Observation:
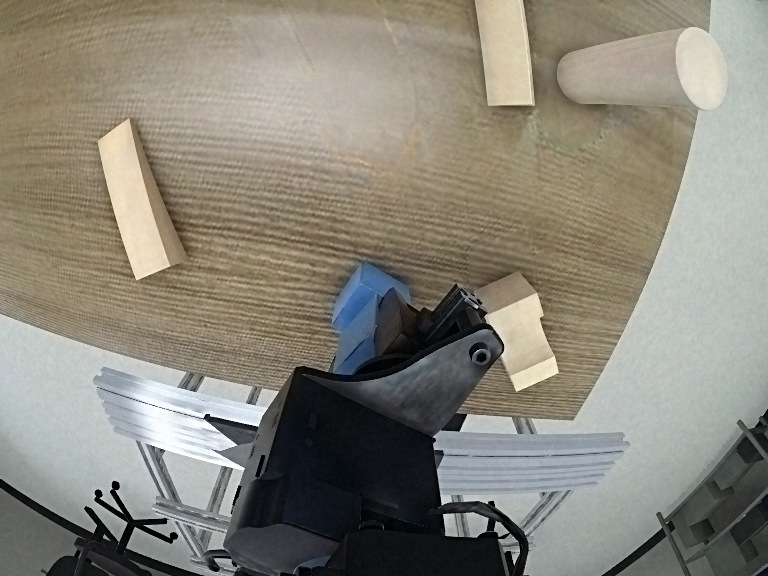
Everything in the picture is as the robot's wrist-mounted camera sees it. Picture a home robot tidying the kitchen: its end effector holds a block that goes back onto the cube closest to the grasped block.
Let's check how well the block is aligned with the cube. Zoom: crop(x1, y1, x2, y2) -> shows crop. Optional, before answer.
crop(280, 250, 440, 410)
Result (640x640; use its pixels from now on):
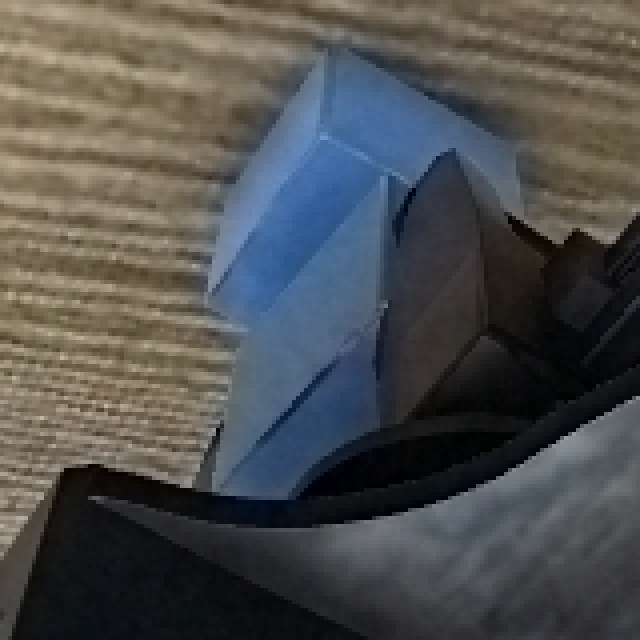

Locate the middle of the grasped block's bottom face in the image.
[407, 327]

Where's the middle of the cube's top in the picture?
[364, 279]

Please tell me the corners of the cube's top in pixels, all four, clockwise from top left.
[319, 127], [533, 248], [404, 413], [199, 306]

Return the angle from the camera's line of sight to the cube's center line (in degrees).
31

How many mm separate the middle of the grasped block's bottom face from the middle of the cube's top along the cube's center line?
11 mm

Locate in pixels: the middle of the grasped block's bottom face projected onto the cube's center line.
[362, 325]

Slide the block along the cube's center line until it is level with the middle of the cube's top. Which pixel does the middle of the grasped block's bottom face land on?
[406, 280]

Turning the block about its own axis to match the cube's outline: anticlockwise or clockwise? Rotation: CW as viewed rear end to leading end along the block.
anticlockwise

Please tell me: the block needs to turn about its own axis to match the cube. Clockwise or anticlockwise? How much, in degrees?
6 degrees anticlockwise

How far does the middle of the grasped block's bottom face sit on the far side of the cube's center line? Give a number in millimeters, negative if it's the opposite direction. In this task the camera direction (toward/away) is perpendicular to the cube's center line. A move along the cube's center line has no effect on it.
0

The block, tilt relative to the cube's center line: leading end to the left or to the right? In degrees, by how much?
1 degree right

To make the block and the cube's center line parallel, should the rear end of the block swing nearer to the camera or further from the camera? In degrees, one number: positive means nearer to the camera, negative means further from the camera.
-1
